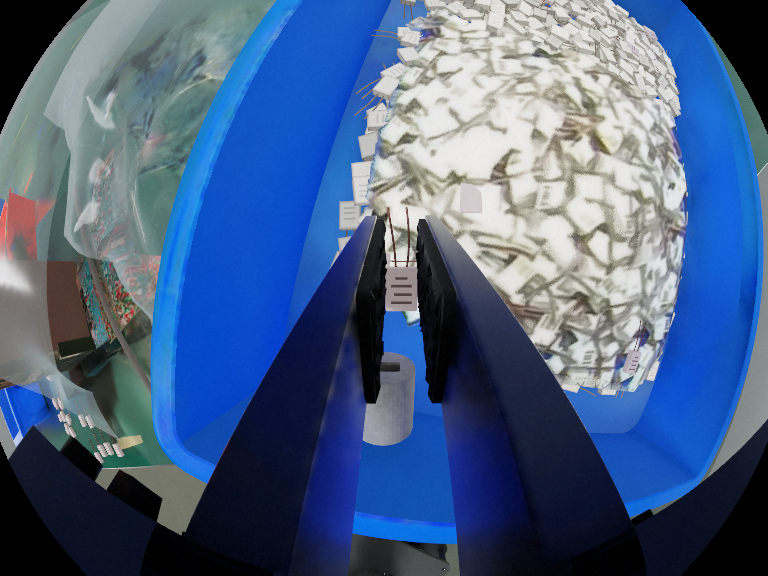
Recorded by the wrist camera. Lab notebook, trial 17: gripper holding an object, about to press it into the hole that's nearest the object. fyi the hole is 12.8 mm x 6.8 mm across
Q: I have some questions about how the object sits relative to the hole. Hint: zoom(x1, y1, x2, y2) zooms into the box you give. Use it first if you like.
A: zoom(250, 180, 480, 410)
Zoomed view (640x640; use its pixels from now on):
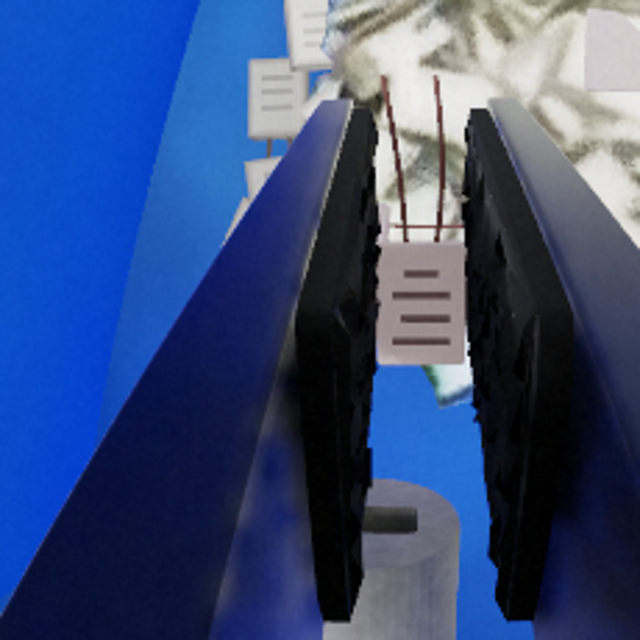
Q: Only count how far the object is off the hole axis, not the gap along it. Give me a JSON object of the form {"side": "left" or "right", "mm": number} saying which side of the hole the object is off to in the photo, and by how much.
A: {"side": "right", "mm": 6.8}
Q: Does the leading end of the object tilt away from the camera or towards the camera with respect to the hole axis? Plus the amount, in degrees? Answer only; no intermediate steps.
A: 1° towards
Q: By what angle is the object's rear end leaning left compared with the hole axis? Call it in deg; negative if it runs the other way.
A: 0
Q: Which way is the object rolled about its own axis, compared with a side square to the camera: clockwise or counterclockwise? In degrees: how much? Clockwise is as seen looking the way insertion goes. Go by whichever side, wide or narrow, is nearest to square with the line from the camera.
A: 1° clockwise
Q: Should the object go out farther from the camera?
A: No
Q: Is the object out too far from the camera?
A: Yes
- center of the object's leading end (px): x=421, y=360
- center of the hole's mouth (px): x=367, y=519
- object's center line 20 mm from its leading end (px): x=421, y=197
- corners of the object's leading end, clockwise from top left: x=379, y=354, x=464, y=355, x=465, y=366, x=376, y=366
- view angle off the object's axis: 72°
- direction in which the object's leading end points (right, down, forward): [0.02, 0.97, 0.23]
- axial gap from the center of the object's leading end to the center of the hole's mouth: 21.0 mm
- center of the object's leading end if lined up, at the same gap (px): x=365, y=367
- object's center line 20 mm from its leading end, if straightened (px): x=421, y=197
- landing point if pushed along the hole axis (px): x=419, y=510
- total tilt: 1°
